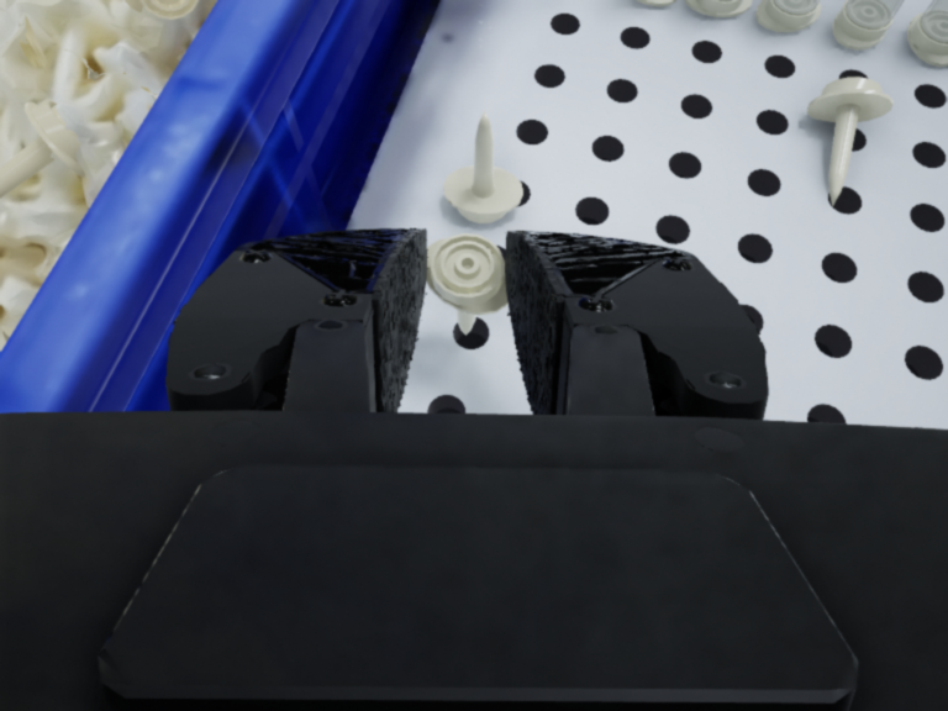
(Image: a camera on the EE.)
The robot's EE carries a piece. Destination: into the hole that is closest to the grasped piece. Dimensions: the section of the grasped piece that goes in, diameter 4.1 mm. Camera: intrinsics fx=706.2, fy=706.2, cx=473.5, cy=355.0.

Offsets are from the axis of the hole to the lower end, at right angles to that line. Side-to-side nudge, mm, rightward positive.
1.6 mm
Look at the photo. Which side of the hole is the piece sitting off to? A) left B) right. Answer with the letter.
A
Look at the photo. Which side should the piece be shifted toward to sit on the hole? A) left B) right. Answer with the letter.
B
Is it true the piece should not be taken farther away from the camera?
No
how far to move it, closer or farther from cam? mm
farther, 1.5 mm
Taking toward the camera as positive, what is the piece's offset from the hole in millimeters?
1.5 mm
